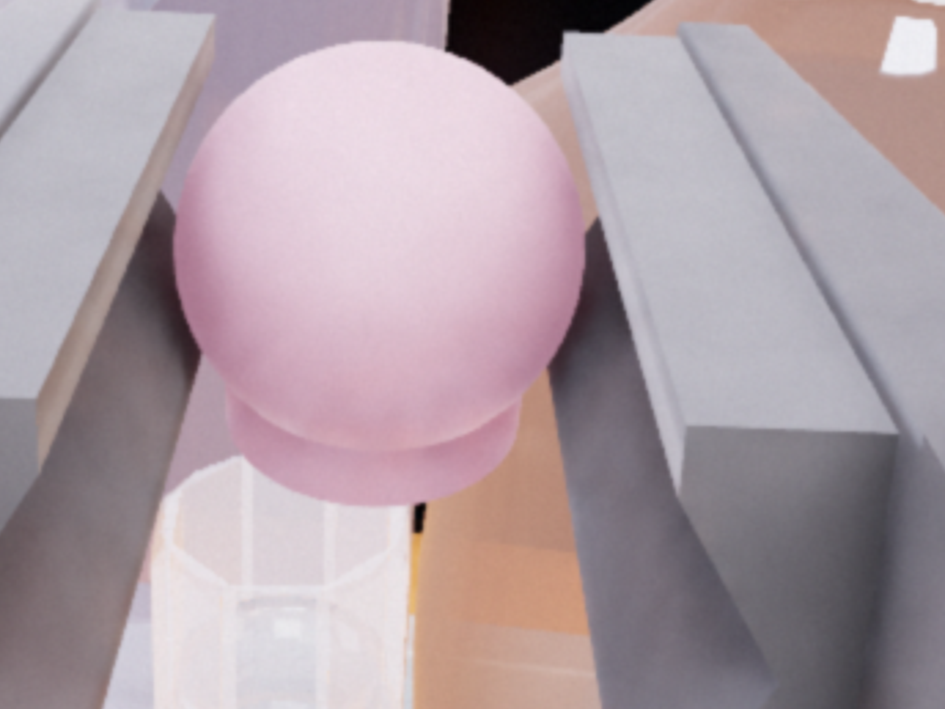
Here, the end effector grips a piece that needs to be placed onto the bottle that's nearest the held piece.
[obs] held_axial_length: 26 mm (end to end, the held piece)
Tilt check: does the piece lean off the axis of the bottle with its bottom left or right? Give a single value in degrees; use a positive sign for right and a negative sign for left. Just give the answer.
0

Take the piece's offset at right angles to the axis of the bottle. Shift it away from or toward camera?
Away

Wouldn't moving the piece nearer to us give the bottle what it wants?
No

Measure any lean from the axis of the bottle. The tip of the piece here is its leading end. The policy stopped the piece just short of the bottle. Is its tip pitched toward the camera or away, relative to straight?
Its tip is pitched away from the camera.

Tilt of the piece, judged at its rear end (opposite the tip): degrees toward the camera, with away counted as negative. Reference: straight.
5°

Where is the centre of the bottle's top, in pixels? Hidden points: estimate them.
(284, 517)

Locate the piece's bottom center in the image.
(372, 412)

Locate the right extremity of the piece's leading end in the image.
(518, 415)

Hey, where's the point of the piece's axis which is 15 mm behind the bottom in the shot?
(381, 218)

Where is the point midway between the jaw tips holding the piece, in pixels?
(383, 184)

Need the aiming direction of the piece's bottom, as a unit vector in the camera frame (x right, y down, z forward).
[-0.06, 0.86, 0.51]

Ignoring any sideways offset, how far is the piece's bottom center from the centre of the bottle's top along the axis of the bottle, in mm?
10.7 mm

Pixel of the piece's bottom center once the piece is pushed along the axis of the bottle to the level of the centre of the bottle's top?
(367, 544)
